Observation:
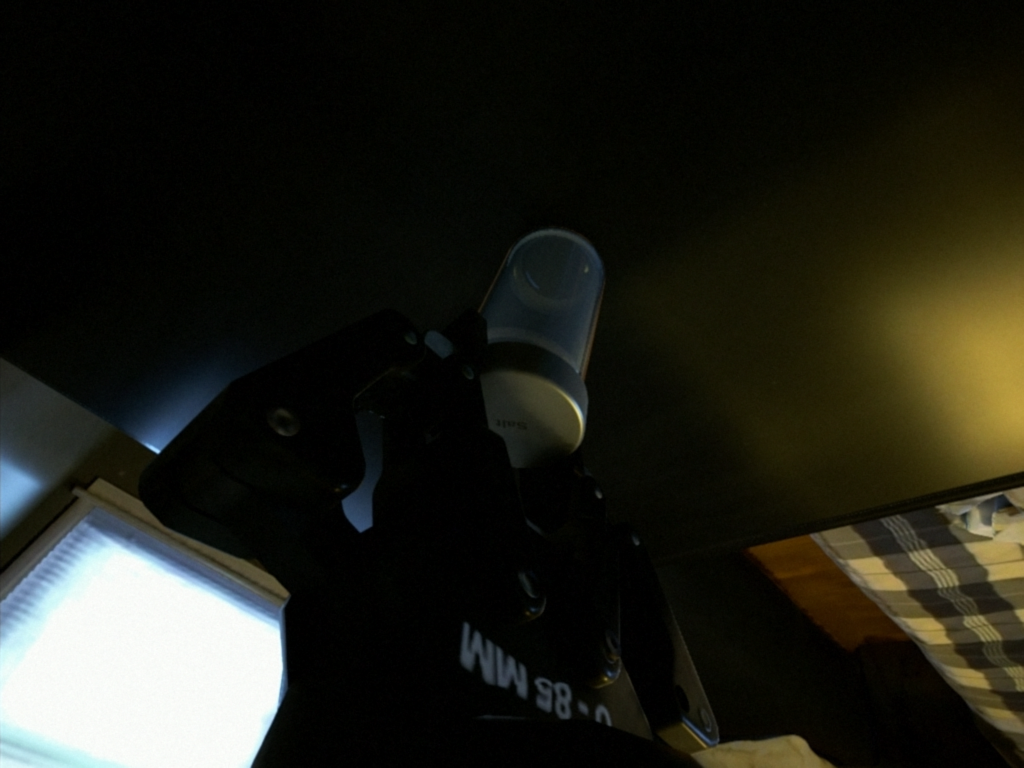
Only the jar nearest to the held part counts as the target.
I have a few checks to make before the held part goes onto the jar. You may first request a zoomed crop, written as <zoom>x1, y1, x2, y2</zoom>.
<zoom>370, 220, 650, 500</zoom>
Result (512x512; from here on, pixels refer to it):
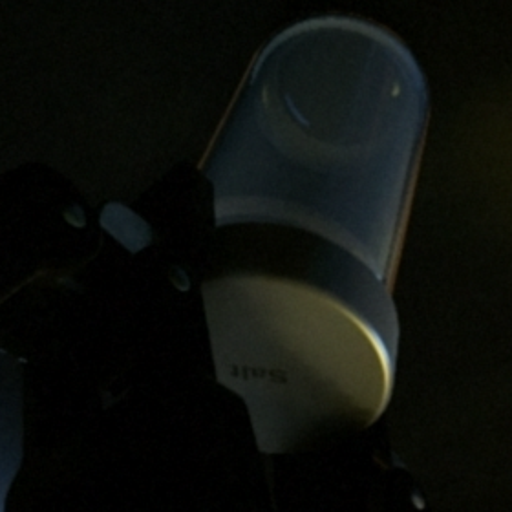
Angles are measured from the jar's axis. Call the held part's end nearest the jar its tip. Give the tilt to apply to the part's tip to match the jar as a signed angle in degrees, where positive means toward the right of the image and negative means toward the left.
+3°
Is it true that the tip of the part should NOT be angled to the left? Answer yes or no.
yes
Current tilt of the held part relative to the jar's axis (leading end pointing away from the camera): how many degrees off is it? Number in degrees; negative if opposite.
1
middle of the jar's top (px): [266, 300]
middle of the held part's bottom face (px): [272, 319]
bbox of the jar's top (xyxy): [156, 208, 381, 381]
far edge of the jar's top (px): [242, 372]
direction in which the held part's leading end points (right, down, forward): [0.18, -0.67, 0.72]
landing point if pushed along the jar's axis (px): [277, 304]
